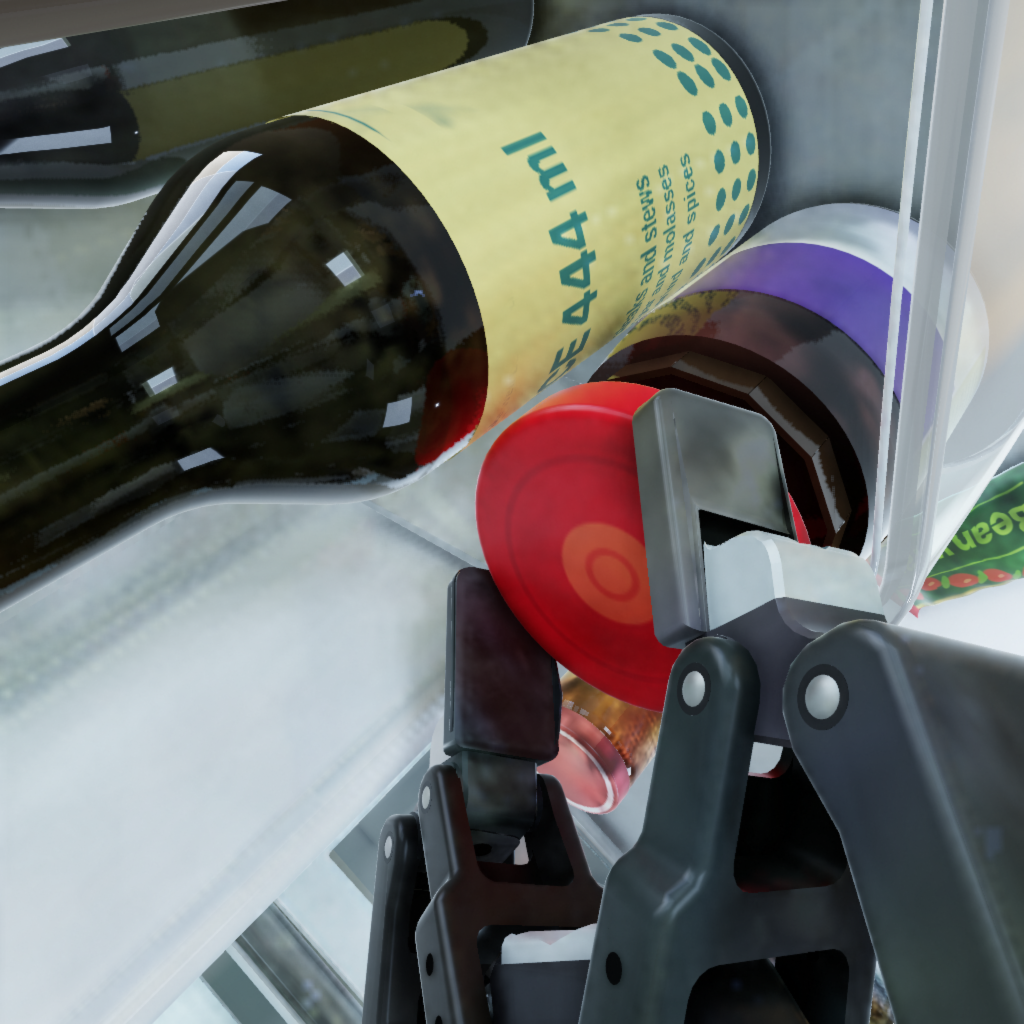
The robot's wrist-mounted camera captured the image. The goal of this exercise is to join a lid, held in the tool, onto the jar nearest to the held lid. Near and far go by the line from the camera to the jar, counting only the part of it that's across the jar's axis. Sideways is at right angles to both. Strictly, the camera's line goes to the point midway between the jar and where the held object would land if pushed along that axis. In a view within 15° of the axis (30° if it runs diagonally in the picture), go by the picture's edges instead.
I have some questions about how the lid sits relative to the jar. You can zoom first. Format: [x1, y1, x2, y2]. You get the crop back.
[440, 210, 920, 690]
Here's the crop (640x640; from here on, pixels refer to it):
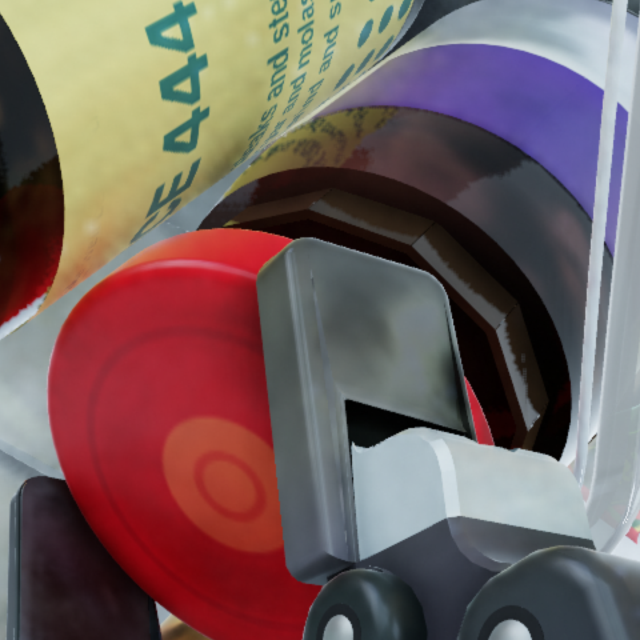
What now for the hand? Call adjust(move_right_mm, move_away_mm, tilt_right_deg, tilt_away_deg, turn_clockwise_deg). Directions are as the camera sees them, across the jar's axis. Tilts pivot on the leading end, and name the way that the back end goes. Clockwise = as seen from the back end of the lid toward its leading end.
adjust(0.7, 0.1, 0, 4, 0)
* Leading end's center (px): (270, 444)
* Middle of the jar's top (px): (328, 392)
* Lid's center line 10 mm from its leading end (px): (233, 482)
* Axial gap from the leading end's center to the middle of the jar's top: 15.4 mm
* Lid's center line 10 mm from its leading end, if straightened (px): (230, 484)
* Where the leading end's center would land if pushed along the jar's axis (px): (325, 388)
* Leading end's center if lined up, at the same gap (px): (273, 448)
